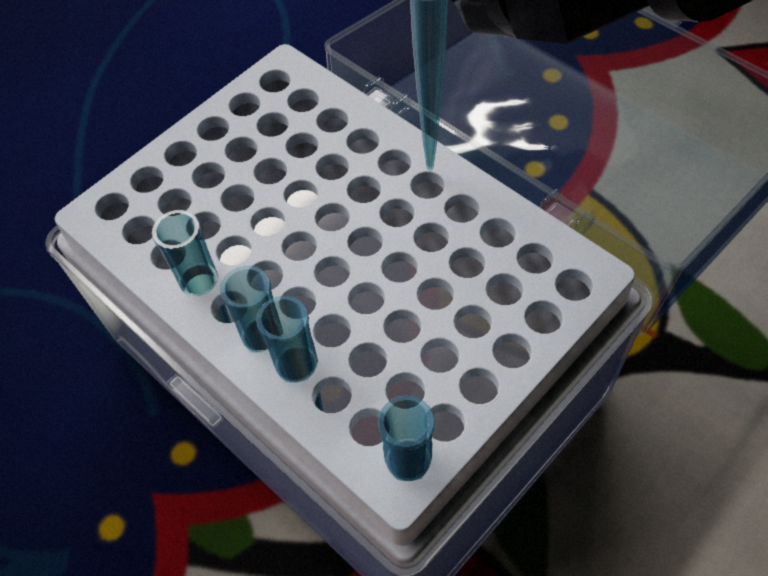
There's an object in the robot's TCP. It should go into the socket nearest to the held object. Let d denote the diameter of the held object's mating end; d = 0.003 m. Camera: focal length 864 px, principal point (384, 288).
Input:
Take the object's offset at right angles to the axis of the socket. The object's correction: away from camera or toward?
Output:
Toward the camera.
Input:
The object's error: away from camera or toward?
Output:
Away from the camera.
